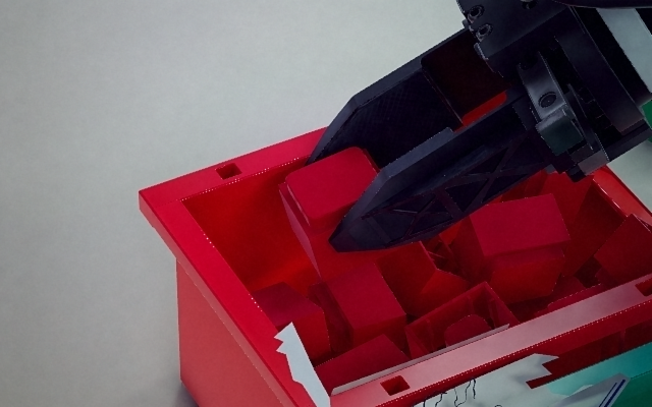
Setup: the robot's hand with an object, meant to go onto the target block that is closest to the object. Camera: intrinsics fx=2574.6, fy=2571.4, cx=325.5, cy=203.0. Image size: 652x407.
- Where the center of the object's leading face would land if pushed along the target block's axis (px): (349, 292)
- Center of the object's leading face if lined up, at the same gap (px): (362, 235)
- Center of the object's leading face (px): (351, 236)

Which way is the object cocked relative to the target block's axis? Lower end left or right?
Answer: Right

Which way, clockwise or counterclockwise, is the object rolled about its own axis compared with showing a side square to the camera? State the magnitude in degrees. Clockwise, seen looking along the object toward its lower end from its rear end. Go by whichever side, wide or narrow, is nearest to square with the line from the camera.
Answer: 9 degrees counterclockwise
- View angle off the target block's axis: 46 degrees
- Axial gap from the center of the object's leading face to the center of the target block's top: 24.9 mm
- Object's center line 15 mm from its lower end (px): (340, 201)

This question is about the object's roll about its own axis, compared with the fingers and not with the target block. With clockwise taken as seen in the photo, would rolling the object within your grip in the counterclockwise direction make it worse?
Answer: Yes

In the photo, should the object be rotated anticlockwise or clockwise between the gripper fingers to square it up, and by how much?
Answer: It should be rotated 7° clockwise between the fingers.
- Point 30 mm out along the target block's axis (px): (363, 223)

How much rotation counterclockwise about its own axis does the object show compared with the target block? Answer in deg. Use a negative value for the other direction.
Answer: -2
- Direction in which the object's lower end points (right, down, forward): [0.24, 0.74, 0.63]
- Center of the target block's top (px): (361, 291)

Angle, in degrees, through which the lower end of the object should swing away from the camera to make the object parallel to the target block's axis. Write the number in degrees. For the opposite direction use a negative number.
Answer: 1
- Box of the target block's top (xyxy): [316, 253, 407, 330]
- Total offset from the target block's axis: 3.7 mm
